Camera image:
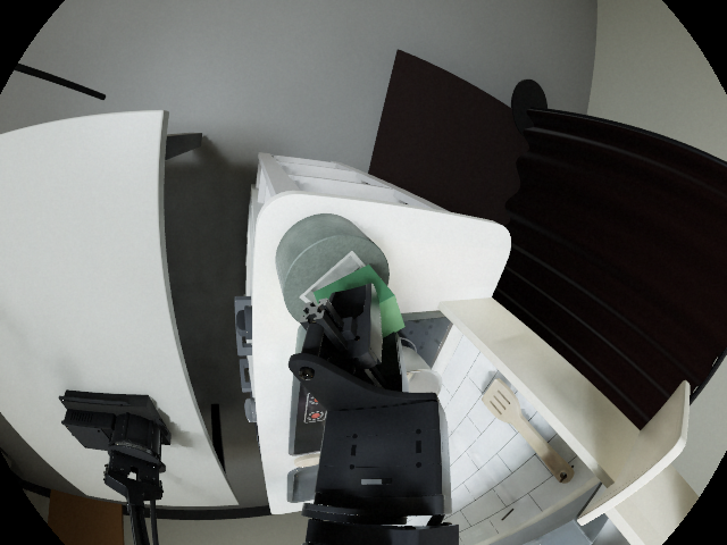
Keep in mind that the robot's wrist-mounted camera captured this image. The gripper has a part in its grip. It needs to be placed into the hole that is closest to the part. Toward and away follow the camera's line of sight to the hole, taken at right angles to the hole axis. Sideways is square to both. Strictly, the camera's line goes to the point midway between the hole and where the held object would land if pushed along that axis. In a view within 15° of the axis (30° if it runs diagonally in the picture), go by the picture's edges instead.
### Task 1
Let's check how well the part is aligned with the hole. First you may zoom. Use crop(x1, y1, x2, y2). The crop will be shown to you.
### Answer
crop(290, 200, 420, 330)
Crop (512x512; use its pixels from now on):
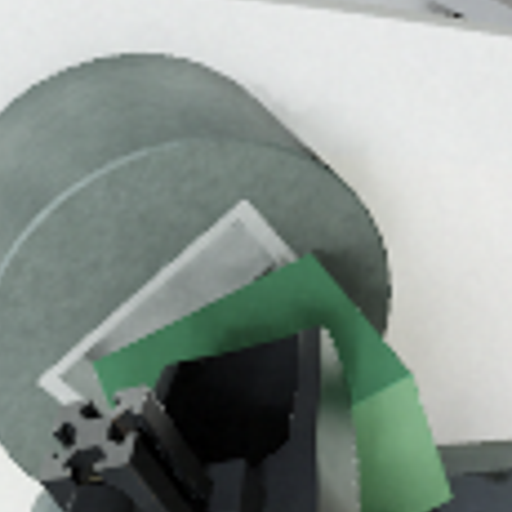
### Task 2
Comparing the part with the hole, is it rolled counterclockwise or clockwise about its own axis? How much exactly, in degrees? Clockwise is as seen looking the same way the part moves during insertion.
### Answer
Clockwise, 17 degrees
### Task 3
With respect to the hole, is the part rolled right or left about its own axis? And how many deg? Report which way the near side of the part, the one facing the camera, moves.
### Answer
Right, 17 degrees
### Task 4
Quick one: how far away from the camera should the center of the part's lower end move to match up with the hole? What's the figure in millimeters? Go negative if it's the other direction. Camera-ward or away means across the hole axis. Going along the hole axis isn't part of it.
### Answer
0
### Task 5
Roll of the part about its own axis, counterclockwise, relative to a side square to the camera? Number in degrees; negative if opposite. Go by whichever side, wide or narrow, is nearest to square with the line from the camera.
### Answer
-5
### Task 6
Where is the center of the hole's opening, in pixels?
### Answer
(194, 345)
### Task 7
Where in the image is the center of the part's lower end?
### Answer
(229, 366)
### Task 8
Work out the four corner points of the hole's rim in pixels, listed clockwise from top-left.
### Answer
(57, 377), (238, 218), (324, 314), (156, 458)
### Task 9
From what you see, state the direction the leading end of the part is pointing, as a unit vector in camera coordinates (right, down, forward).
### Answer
[-0.36, -0.46, 0.81]
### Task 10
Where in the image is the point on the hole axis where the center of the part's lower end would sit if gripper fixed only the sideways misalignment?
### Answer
(214, 377)
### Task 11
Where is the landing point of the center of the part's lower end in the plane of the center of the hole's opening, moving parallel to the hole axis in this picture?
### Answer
(209, 334)
